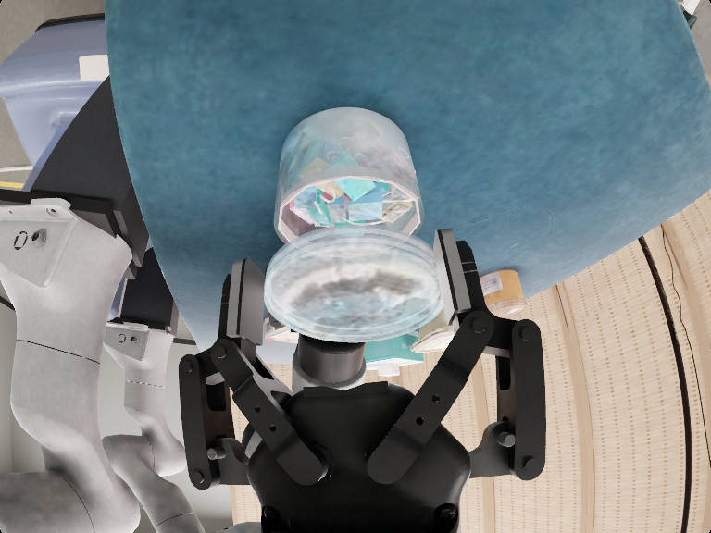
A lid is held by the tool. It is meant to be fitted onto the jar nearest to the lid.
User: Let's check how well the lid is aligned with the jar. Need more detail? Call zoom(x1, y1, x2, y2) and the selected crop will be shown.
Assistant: zoom(200, 60, 500, 360)
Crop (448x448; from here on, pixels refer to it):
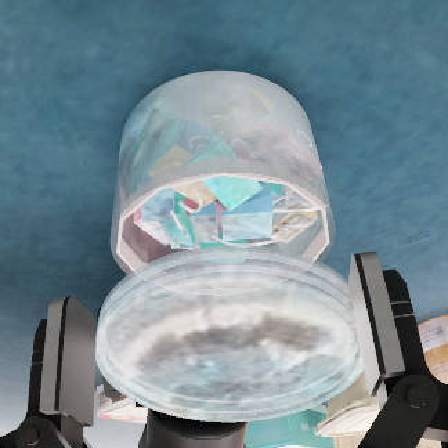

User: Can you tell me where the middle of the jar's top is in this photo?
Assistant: (223, 246)

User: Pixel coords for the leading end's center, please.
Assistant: (232, 340)

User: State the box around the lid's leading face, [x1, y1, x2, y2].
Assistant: [98, 244, 365, 398]

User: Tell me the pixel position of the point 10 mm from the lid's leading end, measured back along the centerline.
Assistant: (233, 362)

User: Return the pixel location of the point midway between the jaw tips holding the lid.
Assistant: (210, 271)

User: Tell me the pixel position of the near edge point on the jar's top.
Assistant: (218, 173)

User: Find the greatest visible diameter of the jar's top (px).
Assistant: 212

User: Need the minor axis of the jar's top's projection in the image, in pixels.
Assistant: 120

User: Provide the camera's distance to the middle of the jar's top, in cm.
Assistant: 19.8 cm

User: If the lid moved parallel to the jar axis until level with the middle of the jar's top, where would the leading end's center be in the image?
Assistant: (225, 240)

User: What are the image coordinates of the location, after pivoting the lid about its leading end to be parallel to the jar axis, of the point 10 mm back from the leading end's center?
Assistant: (234, 365)

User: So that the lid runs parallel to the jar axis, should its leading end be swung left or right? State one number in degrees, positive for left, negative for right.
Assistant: 2

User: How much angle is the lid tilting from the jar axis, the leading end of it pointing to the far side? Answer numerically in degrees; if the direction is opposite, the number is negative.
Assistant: 12

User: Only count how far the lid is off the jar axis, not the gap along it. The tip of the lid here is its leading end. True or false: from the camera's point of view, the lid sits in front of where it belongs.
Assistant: True
